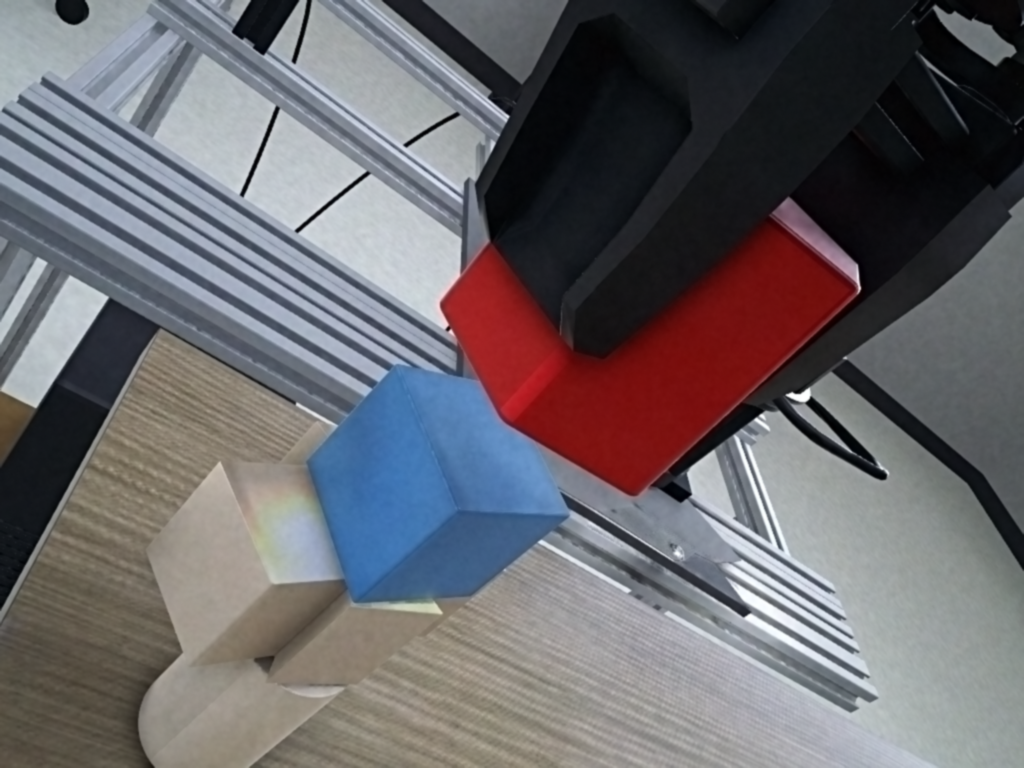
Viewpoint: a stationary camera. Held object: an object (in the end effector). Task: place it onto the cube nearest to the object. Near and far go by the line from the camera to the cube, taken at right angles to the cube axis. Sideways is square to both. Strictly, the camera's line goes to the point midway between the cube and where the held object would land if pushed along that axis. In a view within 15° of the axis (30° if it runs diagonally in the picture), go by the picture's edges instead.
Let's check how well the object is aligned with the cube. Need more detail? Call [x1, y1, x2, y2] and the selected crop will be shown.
[200, 200, 690, 690]
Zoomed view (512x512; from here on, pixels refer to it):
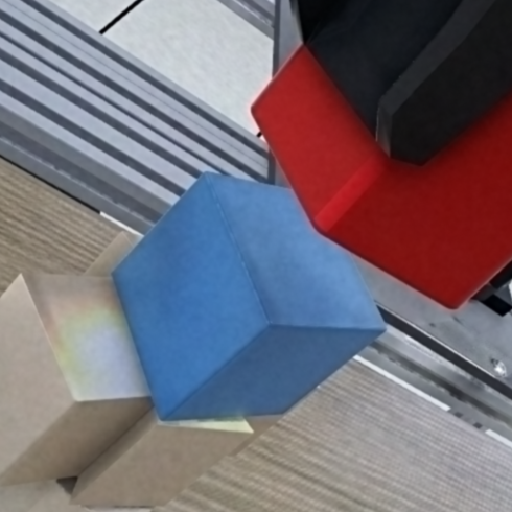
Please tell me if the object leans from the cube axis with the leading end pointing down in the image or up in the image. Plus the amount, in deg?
down, 3.8 degrees
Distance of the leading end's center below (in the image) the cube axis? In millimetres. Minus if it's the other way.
0.8
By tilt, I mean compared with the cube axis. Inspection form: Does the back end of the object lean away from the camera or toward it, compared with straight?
The back end leans 2.0° away from the camera.
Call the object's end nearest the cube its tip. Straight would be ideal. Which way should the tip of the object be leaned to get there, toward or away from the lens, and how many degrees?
Away from the lens, 2.0°
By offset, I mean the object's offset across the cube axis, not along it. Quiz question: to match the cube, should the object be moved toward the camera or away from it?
Away from it
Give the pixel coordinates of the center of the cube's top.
(299, 251)
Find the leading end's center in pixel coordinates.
(372, 190)
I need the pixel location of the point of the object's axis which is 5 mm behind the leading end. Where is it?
(394, 166)
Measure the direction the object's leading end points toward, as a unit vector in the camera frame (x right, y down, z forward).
[-0.61, 0.67, 0.42]
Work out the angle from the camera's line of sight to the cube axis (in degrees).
59.1 degrees
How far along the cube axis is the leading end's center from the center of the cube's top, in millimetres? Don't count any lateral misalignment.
23.7 mm
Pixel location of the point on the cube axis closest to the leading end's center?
(393, 163)
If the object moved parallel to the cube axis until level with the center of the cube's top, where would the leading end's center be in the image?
(272, 282)
